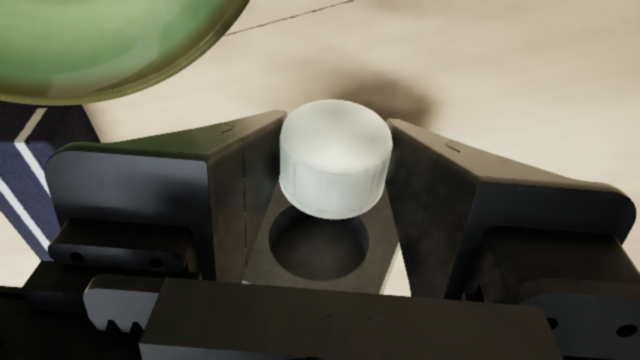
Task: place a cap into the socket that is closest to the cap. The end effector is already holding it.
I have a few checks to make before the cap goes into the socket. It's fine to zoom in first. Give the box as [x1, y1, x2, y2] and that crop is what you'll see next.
[150, 60, 450, 360]
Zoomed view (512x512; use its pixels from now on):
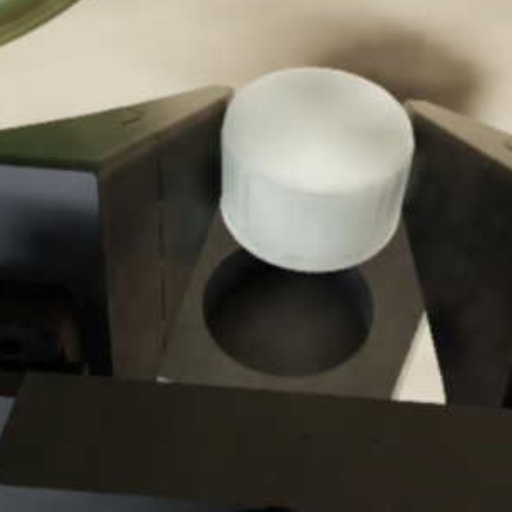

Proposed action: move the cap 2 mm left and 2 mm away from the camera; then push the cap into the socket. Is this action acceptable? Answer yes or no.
Yes. It's already straight, so go ahead.

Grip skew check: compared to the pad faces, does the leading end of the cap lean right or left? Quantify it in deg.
0°

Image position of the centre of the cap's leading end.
[310, 203]

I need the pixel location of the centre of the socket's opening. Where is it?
[288, 302]

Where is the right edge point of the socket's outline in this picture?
[374, 311]

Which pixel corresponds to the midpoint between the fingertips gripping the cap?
[326, 112]

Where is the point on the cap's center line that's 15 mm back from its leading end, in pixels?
[316, 143]

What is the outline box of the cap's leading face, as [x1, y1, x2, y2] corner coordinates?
[221, 142, 398, 273]

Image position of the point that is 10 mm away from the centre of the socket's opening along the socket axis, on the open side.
[290, 273]

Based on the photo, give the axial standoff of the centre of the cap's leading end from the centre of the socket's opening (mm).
33 mm

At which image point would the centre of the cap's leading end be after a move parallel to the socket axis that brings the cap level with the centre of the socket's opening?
[299, 311]

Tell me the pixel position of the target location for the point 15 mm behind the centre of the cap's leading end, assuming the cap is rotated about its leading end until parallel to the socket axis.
[316, 142]

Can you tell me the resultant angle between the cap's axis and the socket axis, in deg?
1°
